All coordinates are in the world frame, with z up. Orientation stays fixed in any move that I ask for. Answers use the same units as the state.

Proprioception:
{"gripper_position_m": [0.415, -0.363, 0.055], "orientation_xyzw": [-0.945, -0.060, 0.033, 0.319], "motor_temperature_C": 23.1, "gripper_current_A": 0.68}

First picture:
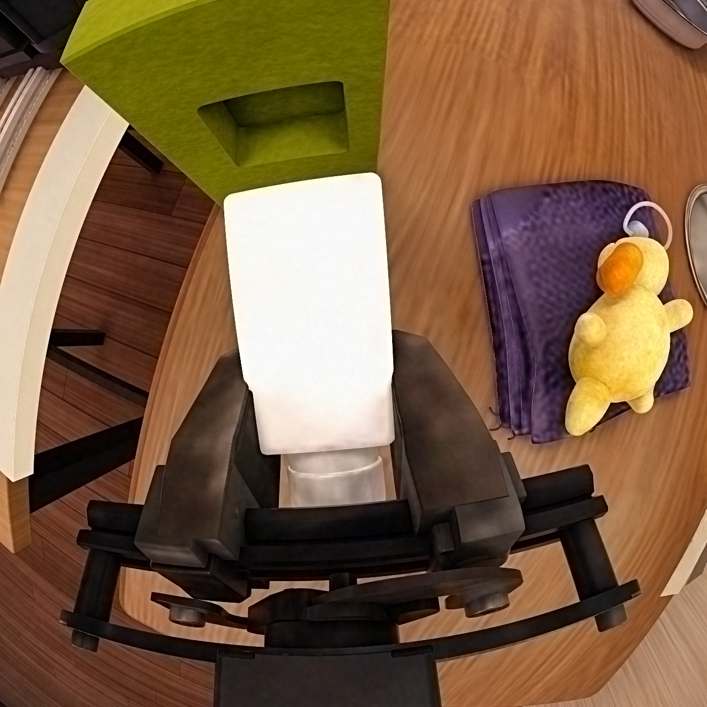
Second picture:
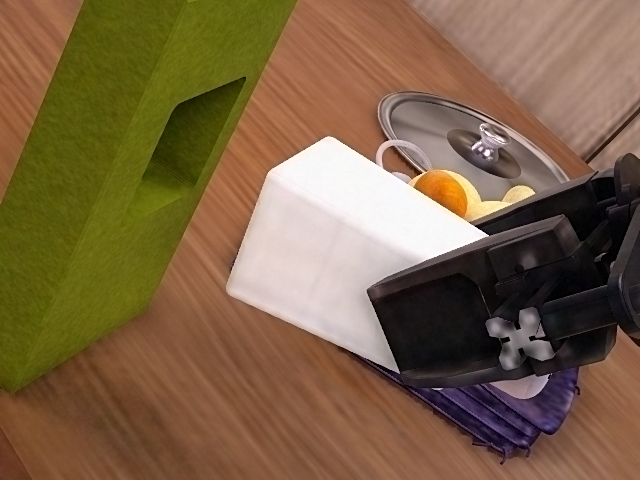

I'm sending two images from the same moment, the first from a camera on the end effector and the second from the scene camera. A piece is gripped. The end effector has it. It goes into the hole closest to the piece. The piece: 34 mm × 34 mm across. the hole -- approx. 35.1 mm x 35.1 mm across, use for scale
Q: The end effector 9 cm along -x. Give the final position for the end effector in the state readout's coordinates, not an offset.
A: [0.325, -0.363, 0.055]
